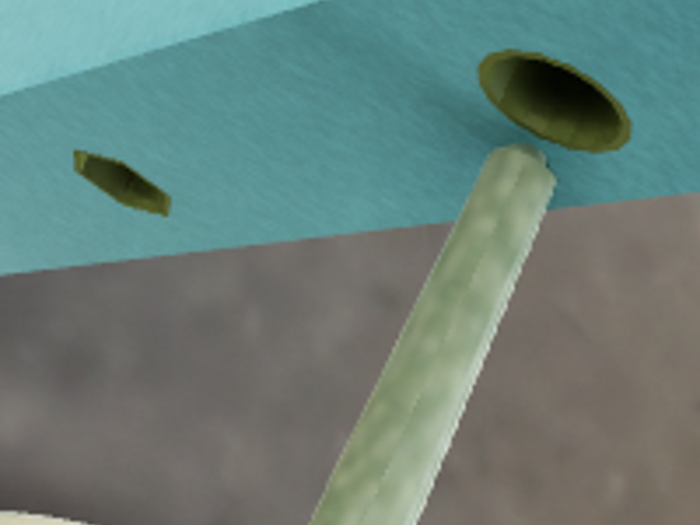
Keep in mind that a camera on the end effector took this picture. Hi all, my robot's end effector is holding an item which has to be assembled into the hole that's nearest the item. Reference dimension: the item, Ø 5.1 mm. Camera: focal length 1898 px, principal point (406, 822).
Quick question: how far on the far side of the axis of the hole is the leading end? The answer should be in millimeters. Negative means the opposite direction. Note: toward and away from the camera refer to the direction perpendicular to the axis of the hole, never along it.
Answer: 6.0
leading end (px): (529, 153)
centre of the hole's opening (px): (554, 103)
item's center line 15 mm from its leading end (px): (419, 398)
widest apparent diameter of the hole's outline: 148 px
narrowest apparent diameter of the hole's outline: 69 px
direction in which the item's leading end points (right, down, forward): [0.40, -0.91, 0.08]
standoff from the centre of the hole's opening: 0.3 mm
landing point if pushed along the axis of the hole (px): (531, 149)
